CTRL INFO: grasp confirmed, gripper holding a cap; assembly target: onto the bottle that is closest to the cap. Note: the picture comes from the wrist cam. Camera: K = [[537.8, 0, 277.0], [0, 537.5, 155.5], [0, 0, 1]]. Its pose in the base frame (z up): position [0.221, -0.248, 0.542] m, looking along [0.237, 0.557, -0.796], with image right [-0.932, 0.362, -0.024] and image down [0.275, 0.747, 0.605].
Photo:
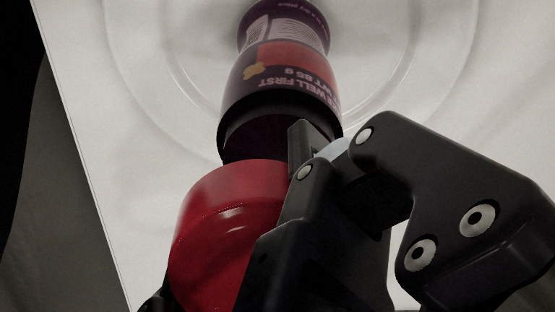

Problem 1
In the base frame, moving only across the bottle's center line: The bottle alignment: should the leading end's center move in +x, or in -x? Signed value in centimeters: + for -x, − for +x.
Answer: 0.4

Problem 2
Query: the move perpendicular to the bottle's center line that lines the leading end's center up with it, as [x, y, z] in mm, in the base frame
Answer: [-3.9, 5.5, 0.0]

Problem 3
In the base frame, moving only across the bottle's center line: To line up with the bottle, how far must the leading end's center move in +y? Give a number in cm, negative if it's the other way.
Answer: 0.6

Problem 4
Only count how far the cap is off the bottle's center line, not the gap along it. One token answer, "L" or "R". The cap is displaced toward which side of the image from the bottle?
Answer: L

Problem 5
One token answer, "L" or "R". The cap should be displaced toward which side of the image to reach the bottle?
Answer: R

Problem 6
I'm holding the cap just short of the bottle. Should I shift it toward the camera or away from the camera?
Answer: I should shift it away from the camera.

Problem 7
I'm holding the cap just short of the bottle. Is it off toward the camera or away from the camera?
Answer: It's off toward the camera.

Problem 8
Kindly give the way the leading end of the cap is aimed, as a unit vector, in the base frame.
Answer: [0.11, 0.11, -0.99]

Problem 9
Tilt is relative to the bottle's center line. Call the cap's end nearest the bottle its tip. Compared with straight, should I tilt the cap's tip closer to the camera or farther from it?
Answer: Closer to the camera.

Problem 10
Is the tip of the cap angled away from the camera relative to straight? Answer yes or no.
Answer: yes

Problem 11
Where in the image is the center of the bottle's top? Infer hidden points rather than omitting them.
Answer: [279, 161]

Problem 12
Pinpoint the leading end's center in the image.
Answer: [258, 228]

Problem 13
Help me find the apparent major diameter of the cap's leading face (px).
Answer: 162

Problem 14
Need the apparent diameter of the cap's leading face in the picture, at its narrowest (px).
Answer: 131

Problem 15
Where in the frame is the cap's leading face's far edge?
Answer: [256, 289]

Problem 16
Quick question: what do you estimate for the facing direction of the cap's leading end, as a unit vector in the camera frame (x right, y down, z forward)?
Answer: [-0.04, -0.48, 0.87]

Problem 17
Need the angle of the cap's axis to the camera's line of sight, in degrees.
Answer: 37

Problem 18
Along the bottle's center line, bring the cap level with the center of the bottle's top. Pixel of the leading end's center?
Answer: [263, 153]
